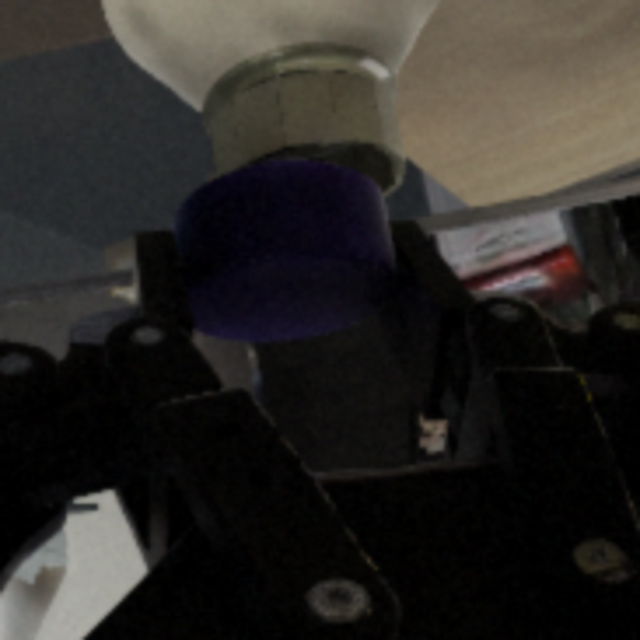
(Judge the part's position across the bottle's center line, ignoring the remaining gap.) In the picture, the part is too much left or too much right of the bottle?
Too much left

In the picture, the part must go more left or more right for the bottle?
More right

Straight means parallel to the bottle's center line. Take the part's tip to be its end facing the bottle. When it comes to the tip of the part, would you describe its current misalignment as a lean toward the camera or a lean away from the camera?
Away

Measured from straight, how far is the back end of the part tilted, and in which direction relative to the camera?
4°, toward the camera
